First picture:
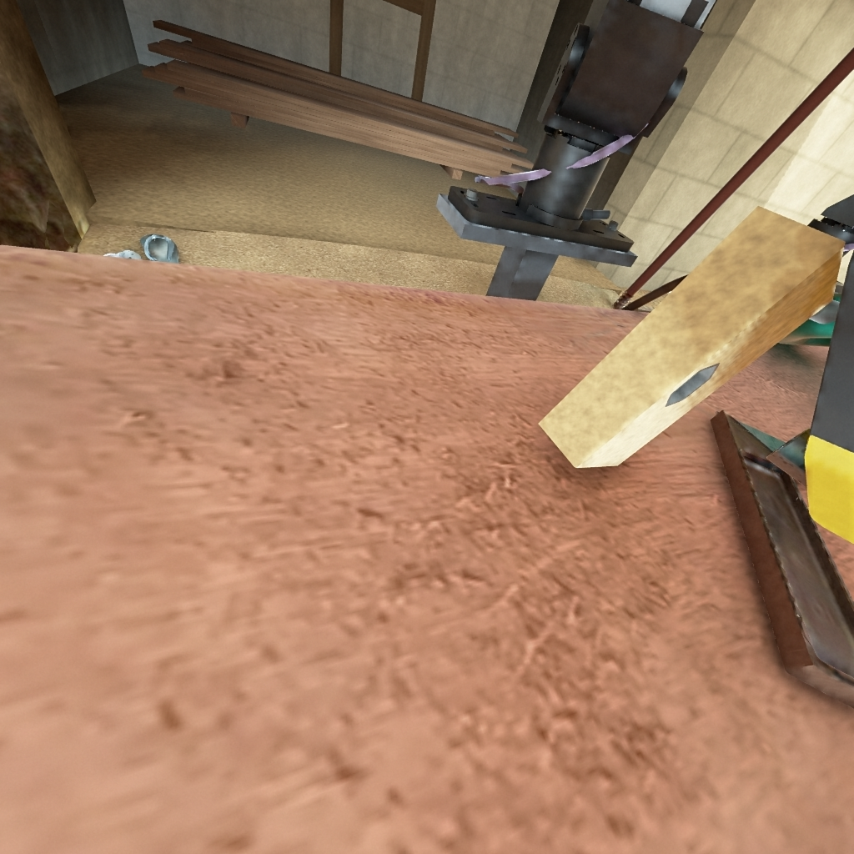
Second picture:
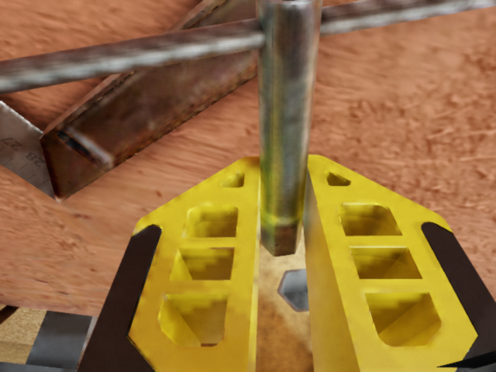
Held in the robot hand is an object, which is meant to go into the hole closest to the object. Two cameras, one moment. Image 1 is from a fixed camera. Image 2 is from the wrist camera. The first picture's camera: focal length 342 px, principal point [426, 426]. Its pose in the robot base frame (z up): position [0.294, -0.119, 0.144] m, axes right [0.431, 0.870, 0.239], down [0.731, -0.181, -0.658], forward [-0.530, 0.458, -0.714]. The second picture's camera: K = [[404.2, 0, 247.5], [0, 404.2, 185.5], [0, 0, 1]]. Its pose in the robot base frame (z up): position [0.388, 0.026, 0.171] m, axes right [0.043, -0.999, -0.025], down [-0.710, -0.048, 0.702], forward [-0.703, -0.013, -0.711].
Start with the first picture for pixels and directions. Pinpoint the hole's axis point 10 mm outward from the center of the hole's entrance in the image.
[719, 408]
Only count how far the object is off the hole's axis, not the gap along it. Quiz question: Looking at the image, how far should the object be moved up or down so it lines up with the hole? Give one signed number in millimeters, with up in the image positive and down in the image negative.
-3 mm
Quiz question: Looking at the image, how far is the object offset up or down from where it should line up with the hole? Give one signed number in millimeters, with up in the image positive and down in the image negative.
+3 mm
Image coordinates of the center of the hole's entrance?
[691, 386]
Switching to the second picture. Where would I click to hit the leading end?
[280, 241]
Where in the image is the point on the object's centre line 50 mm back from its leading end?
[285, 101]
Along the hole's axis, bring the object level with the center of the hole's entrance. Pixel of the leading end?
[273, 287]
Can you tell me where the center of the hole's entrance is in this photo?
[303, 289]
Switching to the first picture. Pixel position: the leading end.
[786, 443]
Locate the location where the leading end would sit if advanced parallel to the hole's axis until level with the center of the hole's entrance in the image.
[707, 382]
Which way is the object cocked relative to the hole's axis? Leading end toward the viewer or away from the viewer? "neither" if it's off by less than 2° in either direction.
toward
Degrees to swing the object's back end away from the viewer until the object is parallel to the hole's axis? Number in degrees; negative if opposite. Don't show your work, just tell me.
-3.8
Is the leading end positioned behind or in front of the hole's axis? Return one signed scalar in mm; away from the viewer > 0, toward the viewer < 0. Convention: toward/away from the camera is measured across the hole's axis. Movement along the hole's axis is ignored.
10
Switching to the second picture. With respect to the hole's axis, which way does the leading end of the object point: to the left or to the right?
right
